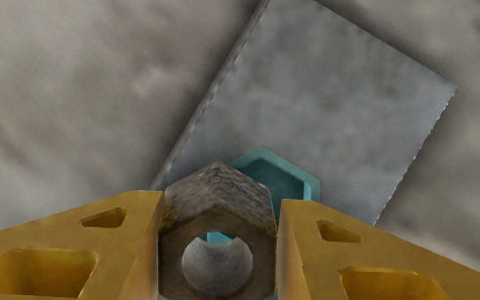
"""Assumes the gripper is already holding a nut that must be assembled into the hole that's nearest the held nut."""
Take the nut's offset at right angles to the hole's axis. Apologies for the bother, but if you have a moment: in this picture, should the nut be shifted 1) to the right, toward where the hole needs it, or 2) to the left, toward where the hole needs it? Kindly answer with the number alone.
1

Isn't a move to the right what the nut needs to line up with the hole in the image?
Yes

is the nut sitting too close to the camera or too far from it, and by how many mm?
too close to the camera, 3.0 mm

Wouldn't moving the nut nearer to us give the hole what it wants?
No

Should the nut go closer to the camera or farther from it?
Farther

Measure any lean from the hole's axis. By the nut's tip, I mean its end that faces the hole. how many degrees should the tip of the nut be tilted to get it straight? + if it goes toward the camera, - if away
-8.5°

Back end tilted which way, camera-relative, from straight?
Away from the camera.
